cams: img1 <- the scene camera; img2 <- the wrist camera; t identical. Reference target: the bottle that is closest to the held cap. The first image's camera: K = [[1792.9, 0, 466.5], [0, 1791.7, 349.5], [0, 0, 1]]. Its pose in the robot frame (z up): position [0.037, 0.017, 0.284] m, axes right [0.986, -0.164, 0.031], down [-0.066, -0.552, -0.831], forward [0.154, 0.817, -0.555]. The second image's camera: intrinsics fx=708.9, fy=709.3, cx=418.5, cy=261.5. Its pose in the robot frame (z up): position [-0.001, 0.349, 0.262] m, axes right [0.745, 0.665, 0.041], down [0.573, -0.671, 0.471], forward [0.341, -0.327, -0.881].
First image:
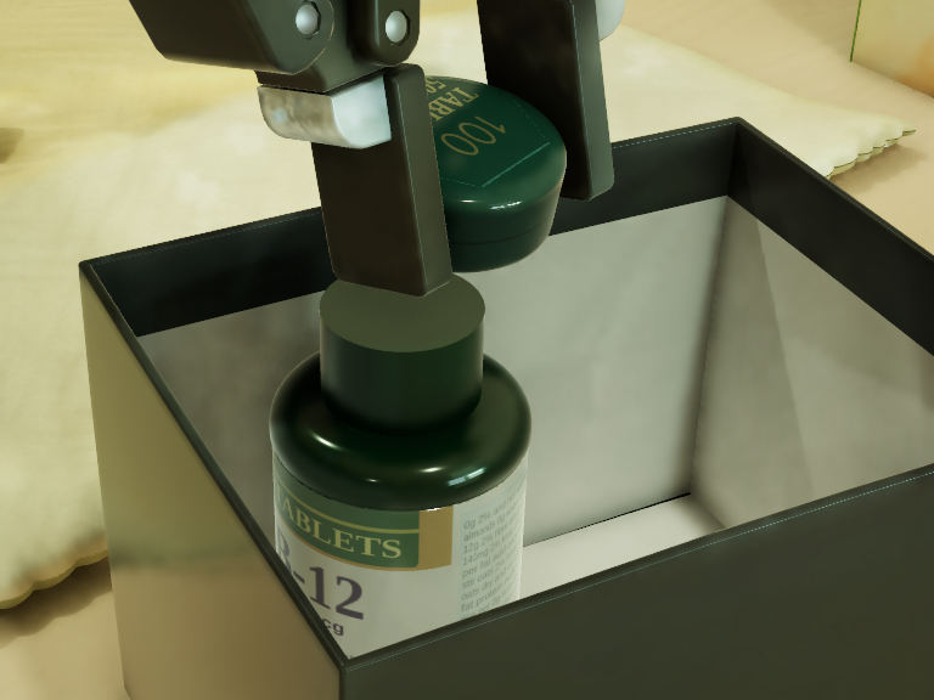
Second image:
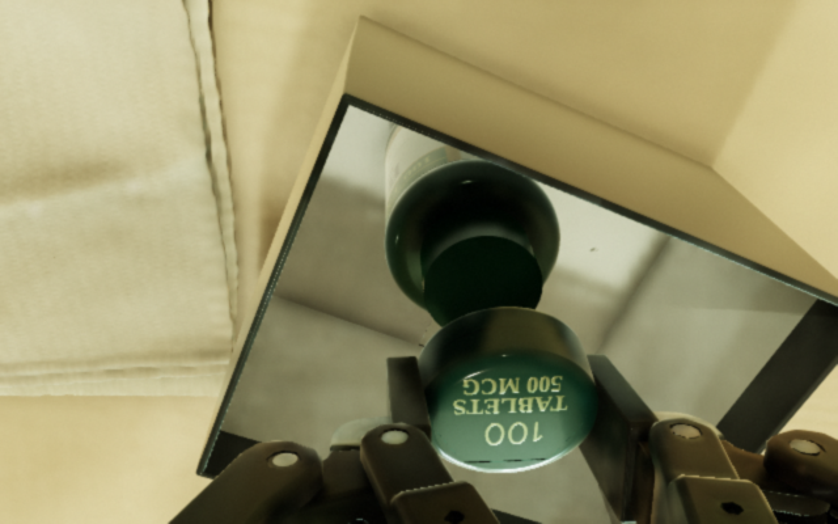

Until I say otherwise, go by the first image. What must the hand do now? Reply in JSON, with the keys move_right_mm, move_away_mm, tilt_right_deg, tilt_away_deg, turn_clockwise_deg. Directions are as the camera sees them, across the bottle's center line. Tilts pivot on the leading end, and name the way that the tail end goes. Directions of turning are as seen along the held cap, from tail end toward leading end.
{"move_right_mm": -6.9, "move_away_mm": 3.7, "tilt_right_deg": -7, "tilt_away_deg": 7, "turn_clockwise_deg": 0}
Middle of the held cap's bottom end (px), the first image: x=442, y=206
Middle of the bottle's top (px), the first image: x=402, y=306
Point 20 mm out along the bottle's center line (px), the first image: x=403, y=211
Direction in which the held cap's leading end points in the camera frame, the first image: [-0.15, 0.75, 0.64]
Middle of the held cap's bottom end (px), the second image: x=500, y=368
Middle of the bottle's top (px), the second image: x=483, y=289
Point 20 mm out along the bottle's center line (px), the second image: x=493, y=333
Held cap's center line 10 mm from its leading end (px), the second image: x=505, y=401
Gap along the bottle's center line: 23.4 mm
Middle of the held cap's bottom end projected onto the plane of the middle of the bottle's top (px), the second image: x=487, y=314
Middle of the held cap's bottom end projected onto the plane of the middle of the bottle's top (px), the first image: x=439, y=317

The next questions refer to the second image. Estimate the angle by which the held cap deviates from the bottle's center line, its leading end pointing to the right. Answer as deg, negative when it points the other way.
3

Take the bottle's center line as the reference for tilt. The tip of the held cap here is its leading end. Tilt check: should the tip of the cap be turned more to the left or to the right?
left
